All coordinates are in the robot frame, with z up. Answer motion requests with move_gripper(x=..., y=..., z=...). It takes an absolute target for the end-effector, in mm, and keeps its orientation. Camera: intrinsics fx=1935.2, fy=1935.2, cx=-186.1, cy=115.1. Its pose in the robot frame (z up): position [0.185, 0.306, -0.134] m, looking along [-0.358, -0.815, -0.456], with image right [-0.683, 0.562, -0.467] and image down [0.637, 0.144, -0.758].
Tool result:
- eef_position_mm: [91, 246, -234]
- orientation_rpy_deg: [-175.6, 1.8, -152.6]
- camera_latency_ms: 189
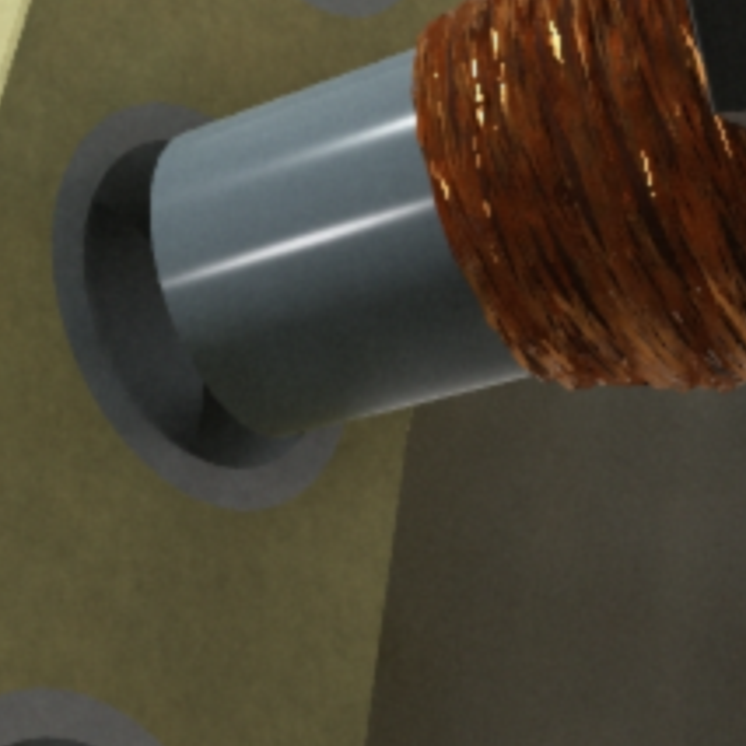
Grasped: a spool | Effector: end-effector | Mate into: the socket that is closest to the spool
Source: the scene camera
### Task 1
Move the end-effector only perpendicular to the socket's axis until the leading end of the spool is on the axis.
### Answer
move_gripper(x=91, y=246, z=-235)
